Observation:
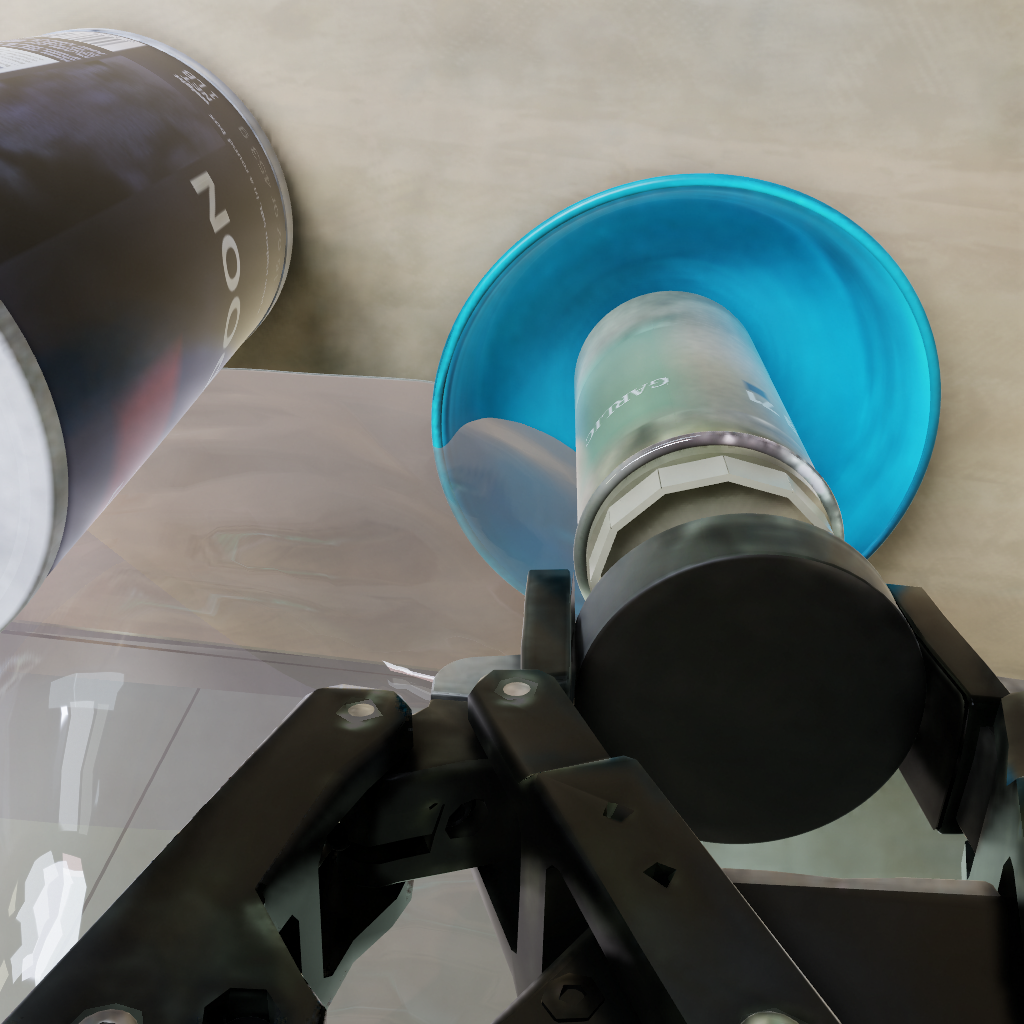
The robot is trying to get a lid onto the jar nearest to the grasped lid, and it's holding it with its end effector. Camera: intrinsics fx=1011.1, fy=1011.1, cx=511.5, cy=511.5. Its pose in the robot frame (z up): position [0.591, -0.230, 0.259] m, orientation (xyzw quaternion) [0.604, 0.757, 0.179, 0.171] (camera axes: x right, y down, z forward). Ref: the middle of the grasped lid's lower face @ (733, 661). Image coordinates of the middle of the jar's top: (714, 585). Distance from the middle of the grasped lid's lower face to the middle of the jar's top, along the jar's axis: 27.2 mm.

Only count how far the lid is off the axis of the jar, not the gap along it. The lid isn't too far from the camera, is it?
No, it isn't.
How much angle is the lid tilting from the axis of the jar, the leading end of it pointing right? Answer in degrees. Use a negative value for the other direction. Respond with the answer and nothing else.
-2
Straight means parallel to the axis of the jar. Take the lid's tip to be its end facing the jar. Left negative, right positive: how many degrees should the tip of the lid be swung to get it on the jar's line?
2°
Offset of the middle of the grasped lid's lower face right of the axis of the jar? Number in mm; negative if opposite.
-0.1
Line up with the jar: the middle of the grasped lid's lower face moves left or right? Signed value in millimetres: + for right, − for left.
+0.1
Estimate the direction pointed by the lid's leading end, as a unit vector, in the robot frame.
[0.07, 0.00, -1.00]
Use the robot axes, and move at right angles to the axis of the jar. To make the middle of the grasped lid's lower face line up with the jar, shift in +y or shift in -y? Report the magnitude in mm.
2.0 mm +y
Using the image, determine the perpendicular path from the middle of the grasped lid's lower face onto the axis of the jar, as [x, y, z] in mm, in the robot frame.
[3.4, 2.0, 0.0]
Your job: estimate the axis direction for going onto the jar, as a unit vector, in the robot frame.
[0.00, 0.00, -1.00]
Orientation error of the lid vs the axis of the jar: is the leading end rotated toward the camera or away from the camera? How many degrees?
4° away
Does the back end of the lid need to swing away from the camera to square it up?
Yes
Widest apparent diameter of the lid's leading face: 334 px
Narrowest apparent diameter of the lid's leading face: 276 px
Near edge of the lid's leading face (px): (697, 518)
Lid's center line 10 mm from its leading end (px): (744, 700)
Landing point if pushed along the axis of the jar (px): (710, 567)
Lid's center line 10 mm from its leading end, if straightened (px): (743, 704)
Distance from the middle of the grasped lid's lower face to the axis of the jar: 3.9 mm
